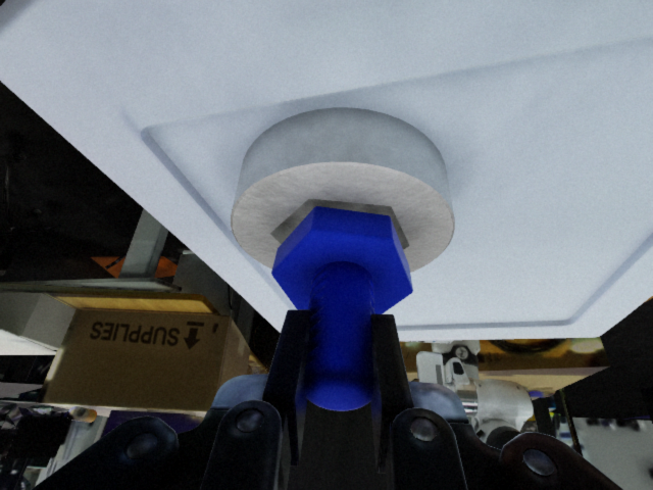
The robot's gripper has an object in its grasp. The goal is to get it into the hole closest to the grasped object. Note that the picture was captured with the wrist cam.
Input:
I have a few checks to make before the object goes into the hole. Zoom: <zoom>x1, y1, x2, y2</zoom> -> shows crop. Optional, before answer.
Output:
<zoom>140, 100, 530, 490</zoom>
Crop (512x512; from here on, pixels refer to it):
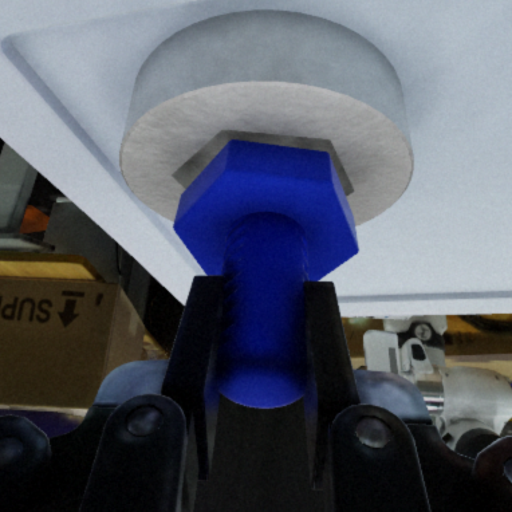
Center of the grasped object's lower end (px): (267, 206)
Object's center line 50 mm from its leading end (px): (260, 361)
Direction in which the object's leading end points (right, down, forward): [0.07, -0.65, 0.76]
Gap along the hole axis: 9.5 mm
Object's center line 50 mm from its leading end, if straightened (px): (263, 385)
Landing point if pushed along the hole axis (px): (268, 179)
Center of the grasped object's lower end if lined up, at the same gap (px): (263, 210)
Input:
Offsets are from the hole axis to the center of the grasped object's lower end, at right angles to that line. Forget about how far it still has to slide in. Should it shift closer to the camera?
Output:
No
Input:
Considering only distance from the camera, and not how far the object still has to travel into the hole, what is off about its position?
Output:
It is too close to the camera
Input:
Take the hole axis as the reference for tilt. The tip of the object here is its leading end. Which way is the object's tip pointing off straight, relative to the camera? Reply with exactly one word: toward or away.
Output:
away
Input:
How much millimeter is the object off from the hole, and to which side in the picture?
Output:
1.3 mm to the right
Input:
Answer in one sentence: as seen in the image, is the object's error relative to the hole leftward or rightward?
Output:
Its error is rightward.
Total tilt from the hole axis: 19°
